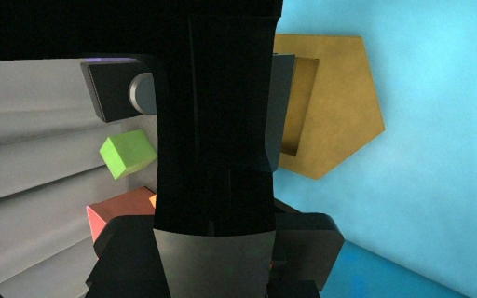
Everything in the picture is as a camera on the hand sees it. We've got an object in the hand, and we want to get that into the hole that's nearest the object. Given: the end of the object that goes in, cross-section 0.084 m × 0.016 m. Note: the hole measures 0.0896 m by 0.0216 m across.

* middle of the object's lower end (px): [276, 117]
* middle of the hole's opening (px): [295, 110]
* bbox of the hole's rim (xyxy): [275, 56, 319, 157]
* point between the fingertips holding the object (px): [228, 179]
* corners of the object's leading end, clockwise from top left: [273, 52], [296, 54], [277, 169], [262, 162]
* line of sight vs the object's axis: 36°
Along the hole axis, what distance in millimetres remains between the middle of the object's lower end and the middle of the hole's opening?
Unclear at this size: roughly 38 to 59 mm. A closer look would help.
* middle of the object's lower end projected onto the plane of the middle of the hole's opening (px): [296, 108]
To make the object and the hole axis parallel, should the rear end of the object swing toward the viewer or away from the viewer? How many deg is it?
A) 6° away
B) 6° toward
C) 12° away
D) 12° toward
D
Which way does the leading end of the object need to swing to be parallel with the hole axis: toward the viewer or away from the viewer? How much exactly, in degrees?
away, 12°
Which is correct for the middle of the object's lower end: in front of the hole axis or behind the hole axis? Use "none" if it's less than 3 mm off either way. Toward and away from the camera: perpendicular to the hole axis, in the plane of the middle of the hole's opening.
none
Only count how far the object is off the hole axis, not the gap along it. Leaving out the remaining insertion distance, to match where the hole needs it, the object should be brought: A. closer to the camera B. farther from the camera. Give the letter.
B
